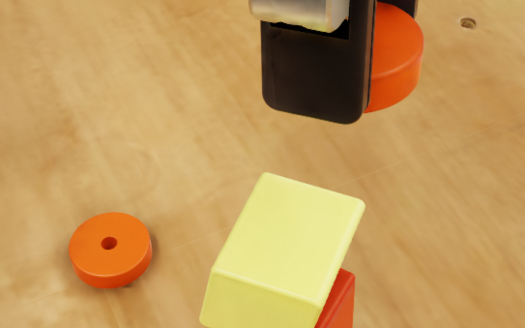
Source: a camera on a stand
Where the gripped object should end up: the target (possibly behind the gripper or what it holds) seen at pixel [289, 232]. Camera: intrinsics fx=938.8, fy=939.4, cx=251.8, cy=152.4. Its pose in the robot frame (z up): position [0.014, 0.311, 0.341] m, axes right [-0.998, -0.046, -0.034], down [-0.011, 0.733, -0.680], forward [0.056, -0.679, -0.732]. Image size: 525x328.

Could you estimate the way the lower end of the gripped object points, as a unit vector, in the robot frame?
[0.02, 0.14, -0.99]
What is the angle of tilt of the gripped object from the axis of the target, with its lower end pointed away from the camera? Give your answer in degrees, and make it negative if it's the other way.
-8
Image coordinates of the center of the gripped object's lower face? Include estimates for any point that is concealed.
[340, 70]
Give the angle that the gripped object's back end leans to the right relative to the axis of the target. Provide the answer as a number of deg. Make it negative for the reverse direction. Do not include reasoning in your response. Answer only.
1
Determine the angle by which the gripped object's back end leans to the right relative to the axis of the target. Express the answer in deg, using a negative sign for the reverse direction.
1
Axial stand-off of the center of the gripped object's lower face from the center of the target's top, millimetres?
37 mm
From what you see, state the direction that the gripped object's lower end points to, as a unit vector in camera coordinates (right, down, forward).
[0.00, 0.78, 0.63]
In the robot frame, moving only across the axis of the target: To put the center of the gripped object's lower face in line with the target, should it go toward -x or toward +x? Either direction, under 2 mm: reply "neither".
+x
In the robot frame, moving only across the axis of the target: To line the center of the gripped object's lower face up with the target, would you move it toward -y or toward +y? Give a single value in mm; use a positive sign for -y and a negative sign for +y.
-19
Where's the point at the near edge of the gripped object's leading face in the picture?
[340, 117]
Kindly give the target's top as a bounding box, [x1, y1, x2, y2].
[209, 168, 365, 304]
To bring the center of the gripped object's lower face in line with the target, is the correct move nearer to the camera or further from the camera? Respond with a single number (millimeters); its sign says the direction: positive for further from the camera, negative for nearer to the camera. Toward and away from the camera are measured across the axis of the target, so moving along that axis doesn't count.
-19
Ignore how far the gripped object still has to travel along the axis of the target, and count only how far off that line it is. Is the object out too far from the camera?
Yes
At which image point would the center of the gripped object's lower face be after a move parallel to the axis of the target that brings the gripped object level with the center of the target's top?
[335, 176]
